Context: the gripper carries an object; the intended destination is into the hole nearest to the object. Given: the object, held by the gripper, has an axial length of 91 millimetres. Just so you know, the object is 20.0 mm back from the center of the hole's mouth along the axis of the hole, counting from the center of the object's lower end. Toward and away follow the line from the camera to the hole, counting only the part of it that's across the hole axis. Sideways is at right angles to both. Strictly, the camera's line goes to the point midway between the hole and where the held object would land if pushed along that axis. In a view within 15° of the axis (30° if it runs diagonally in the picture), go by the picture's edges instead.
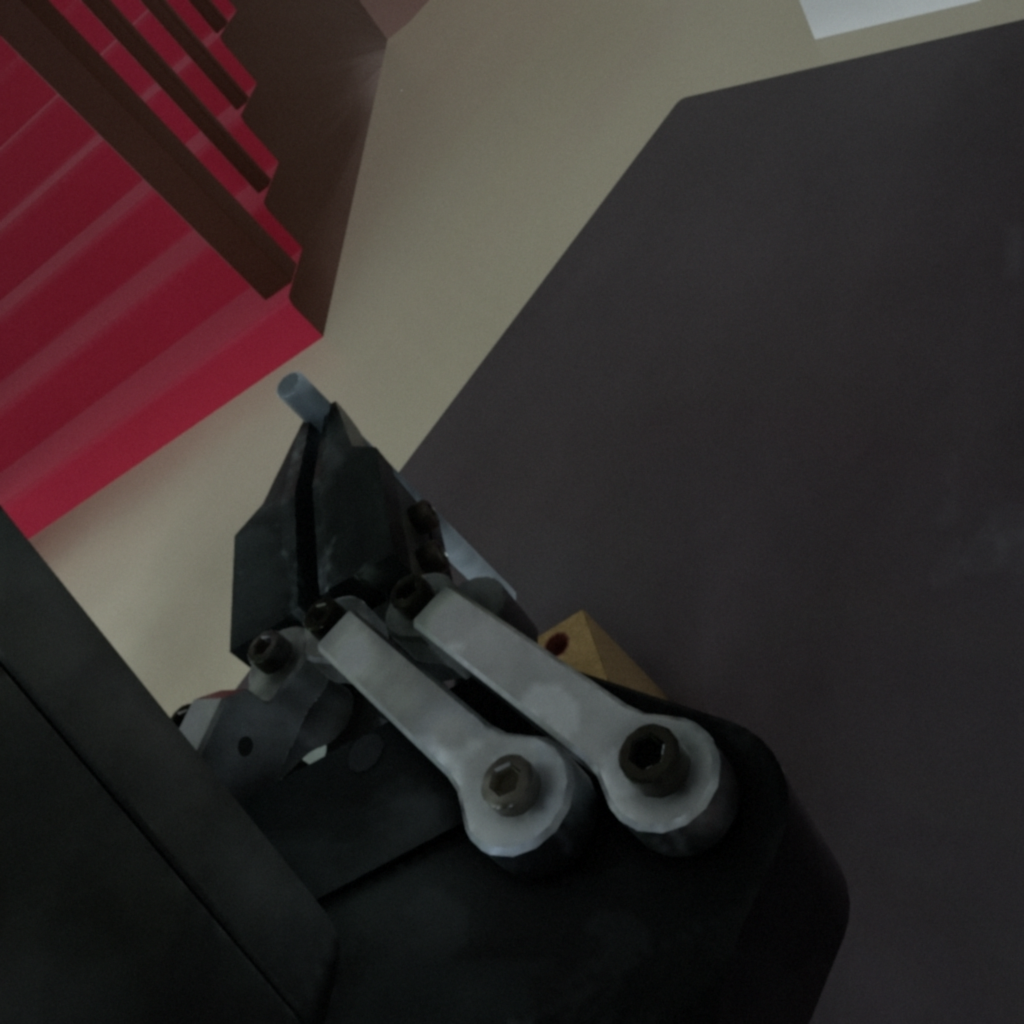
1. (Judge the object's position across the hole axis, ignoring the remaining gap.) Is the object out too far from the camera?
Yes

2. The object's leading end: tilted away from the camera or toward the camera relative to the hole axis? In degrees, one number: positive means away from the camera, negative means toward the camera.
11

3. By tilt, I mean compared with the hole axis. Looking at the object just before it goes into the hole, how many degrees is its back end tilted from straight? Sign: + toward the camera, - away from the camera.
+11°

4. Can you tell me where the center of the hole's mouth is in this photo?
(556, 645)

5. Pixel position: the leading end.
(506, 599)

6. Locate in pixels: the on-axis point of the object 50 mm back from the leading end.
(405, 499)

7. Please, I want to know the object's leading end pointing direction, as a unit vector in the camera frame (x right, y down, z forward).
[0.44, 0.51, 0.74]

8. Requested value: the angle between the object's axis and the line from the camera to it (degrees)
39 degrees

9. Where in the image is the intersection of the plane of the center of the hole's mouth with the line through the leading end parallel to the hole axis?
(547, 638)
